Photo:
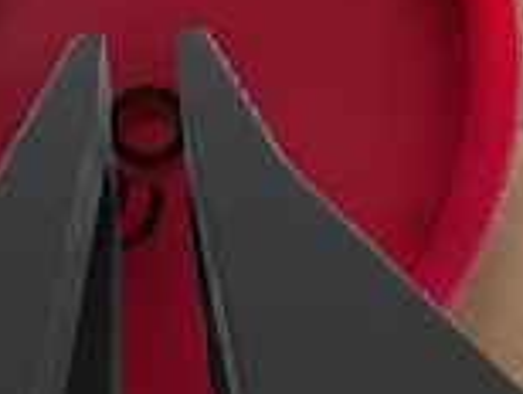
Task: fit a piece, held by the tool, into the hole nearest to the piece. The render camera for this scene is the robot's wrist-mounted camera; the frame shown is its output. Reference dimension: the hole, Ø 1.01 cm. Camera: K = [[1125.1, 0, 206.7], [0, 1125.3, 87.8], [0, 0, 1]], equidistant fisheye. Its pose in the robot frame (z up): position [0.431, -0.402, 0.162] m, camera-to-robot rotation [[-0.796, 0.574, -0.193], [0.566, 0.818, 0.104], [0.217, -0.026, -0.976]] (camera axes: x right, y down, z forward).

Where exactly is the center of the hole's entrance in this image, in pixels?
(110, 199)

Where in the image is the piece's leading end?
(153, 148)

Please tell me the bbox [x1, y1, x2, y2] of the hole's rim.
[70, 159, 149, 238]

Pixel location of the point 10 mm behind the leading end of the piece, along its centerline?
(149, 133)

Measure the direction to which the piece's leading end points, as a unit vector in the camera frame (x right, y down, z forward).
[0.00, 0.23, 0.97]

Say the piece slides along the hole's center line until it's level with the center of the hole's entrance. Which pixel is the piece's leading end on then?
(150, 148)

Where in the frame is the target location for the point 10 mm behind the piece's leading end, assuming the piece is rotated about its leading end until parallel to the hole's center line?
(168, 150)

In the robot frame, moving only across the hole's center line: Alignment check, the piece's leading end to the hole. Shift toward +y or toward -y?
+y

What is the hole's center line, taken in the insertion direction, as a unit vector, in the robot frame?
[0.00, 0.00, -1.00]

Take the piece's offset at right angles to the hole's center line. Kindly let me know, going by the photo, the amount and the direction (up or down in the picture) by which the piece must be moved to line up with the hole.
Down, 6.5 mm

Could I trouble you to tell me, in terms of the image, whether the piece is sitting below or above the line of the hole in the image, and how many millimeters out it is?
Above, 6.5 mm

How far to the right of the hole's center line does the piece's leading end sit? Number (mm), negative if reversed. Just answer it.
5.3

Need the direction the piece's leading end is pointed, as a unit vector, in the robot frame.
[-0.06, 0.29, -0.96]

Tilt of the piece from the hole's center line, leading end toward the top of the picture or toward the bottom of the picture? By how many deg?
12° down
